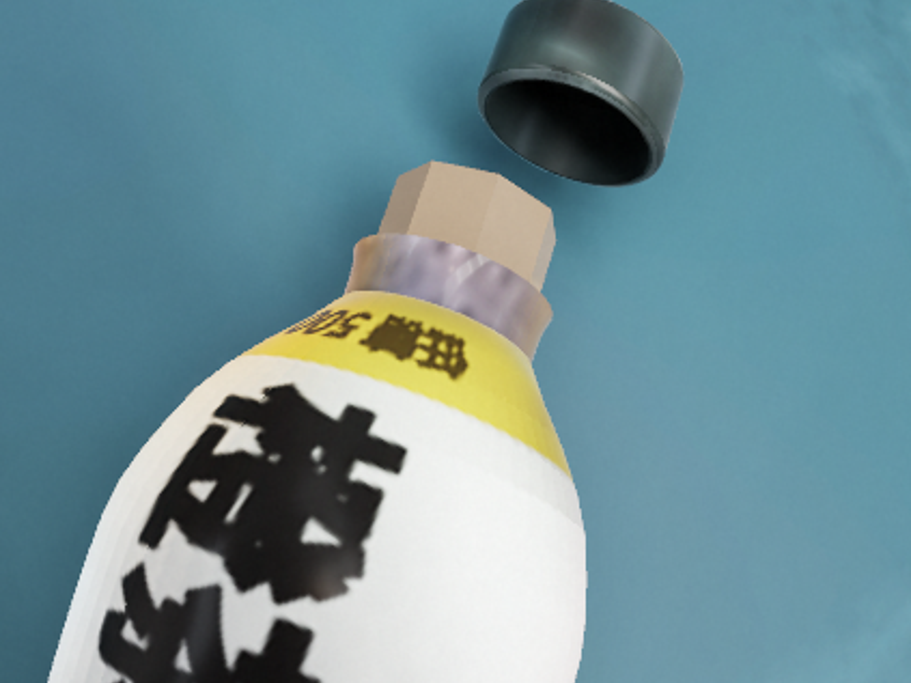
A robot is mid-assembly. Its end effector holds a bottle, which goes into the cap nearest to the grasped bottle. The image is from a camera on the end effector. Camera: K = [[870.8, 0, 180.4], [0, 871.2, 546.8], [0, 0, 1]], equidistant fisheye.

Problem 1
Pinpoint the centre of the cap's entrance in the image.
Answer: x=567, y=134

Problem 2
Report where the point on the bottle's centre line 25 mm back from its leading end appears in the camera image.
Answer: x=426, y=363

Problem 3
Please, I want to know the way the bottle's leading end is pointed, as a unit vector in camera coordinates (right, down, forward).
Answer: [0.36, -0.93, -0.05]

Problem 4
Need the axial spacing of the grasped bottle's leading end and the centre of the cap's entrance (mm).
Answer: 17.4 mm

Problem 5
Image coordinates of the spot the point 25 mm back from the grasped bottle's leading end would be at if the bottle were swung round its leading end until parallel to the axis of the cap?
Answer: x=417, y=359

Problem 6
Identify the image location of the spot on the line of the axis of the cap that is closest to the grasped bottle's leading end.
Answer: x=534, y=229

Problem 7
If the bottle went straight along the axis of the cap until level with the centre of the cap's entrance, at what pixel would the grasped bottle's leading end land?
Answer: x=513, y=113

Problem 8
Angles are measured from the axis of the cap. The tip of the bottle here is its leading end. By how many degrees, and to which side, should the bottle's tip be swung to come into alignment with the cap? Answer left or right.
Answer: 3 degrees, right

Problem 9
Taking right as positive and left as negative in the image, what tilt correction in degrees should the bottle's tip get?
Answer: 3°
